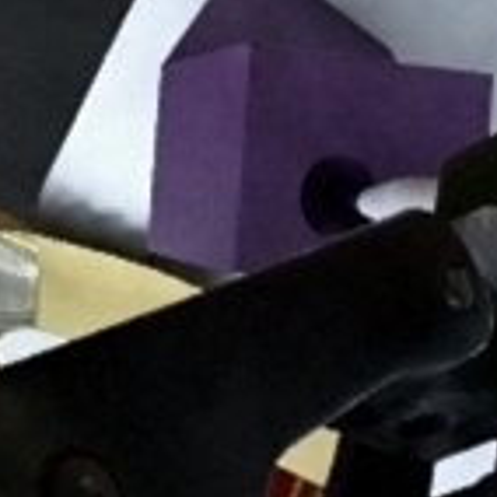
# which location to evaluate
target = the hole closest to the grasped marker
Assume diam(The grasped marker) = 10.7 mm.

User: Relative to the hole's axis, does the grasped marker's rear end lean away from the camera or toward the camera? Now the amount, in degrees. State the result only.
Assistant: away, 6°
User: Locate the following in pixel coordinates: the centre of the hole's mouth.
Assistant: x=339, y=197
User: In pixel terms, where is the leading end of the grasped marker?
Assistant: x=346, y=199
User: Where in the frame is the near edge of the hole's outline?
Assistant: x=299, y=194
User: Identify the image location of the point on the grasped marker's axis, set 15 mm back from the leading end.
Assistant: x=395, y=204
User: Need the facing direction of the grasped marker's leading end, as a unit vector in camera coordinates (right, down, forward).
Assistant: [-0.59, 0.07, 0.80]
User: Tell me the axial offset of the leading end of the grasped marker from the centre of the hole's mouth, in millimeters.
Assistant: 3.0 mm
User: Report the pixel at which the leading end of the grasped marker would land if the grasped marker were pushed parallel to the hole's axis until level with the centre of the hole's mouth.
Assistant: x=339, y=199
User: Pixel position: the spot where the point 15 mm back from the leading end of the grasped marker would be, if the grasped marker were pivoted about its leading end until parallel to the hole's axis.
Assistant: x=386, y=202
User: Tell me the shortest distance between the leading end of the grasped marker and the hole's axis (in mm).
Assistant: 0.3 mm
